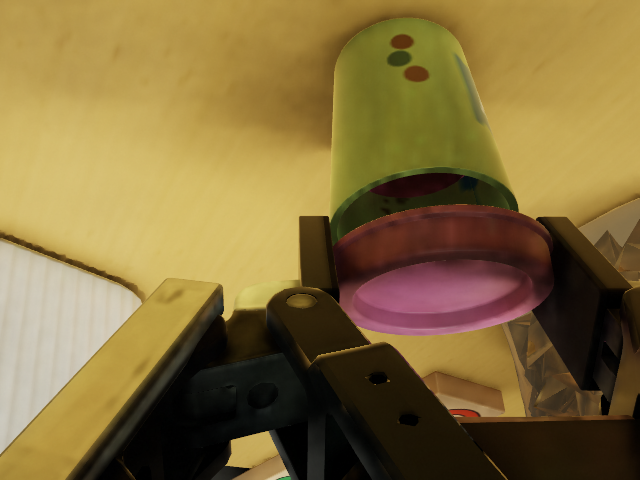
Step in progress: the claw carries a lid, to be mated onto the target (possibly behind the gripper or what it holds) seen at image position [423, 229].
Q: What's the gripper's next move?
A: Tilt the lid's tail end 2° right and 8° to the near side, pivoting on its leading end. Shift the lid 2.0 mm left and 6.5 mm to the far side. Then guide it straight on.
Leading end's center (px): (436, 259)
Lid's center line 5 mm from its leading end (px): (439, 280)
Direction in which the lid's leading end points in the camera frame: [-0.03, -0.89, 0.46]
